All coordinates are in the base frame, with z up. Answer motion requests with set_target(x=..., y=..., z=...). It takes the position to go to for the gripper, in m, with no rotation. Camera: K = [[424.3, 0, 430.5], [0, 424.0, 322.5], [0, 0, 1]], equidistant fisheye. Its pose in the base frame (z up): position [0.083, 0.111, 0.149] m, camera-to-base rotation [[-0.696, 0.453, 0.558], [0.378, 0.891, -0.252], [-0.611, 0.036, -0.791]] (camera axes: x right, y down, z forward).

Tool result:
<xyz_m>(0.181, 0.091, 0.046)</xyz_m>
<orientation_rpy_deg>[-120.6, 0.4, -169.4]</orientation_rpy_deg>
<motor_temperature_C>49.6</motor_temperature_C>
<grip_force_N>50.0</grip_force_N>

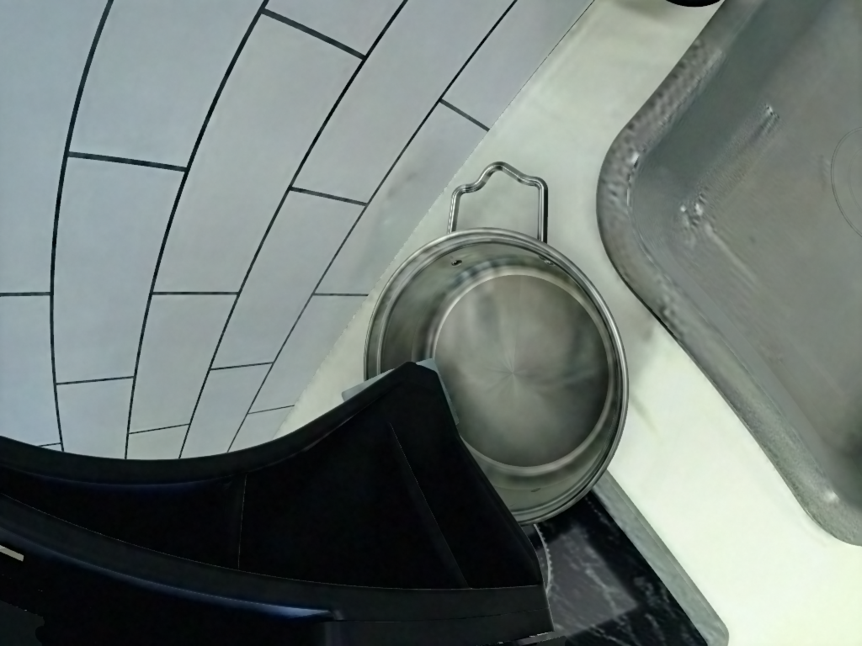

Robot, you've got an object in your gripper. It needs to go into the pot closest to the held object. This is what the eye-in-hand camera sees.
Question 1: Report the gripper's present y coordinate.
0.091 m
